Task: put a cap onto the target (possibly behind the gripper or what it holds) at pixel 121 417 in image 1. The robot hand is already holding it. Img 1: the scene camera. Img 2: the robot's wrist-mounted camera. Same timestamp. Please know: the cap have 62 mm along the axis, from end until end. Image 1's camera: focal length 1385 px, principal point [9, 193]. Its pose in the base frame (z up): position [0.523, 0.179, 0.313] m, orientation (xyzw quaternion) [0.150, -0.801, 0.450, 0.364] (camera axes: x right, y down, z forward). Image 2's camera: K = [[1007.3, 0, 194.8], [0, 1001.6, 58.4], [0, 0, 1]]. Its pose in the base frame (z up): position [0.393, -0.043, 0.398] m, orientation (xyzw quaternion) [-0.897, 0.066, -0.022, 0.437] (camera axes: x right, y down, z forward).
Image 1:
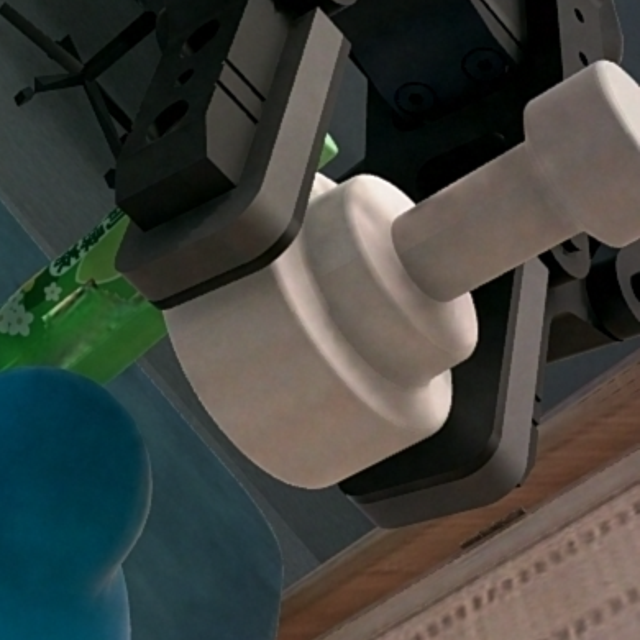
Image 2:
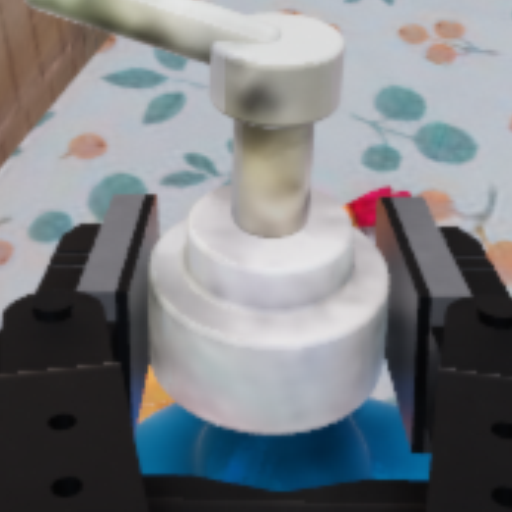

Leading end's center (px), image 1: [254, 353]
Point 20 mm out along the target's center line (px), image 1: [242, 326]
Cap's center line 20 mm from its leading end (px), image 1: [387, 278]
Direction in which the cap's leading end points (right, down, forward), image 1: [-0.68, 0.50, 0.54]
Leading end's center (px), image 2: [264, 350]
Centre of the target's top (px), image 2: [285, 420]
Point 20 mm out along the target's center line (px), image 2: [290, 347]
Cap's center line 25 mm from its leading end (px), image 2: [270, 214]
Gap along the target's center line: 18.6 mm
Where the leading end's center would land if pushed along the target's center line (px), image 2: [261, 418]
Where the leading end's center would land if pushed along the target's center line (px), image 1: [141, 436]
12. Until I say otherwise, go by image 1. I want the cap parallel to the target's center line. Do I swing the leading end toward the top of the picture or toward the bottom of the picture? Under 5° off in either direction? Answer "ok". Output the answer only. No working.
Down
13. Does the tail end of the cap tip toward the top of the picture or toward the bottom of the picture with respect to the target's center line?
Down
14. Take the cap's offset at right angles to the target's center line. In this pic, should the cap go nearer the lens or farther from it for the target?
Nearer
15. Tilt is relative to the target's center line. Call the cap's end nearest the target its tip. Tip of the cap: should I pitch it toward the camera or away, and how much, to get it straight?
Toward, 13°
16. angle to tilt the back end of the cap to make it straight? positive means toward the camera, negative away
-13°
